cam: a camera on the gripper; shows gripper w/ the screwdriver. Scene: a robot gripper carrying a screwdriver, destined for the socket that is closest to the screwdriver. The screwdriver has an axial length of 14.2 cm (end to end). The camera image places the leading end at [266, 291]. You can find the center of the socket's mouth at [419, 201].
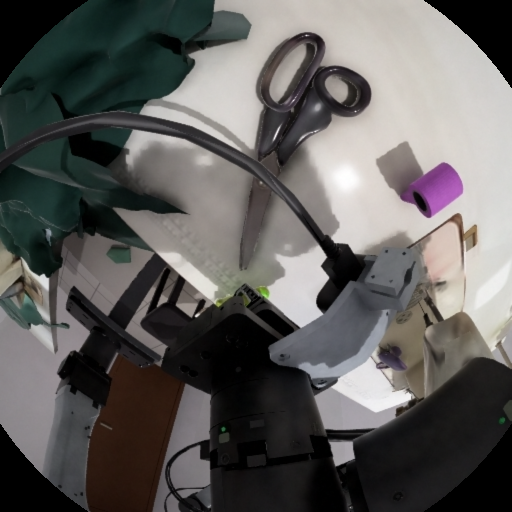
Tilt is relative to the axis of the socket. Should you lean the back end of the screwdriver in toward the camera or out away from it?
toward

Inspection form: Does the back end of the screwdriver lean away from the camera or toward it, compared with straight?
The back end leans 15° away from the camera.

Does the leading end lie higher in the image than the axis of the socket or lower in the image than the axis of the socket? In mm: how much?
Higher, 3 mm

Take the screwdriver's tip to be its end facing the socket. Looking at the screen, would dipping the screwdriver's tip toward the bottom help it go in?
No

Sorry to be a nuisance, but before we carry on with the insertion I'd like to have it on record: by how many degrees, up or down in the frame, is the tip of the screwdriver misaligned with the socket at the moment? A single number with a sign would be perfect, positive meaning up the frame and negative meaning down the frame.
-9°

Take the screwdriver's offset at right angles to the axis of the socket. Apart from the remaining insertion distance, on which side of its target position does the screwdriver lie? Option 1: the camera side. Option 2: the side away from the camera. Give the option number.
2
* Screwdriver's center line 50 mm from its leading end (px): [231, 302]
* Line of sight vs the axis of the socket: 69°
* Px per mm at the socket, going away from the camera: 0.5
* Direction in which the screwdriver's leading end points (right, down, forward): [0.68, -0.34, -0.65]
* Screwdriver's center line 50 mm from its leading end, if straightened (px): [226, 313]
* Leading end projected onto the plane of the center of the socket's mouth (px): [416, 199]
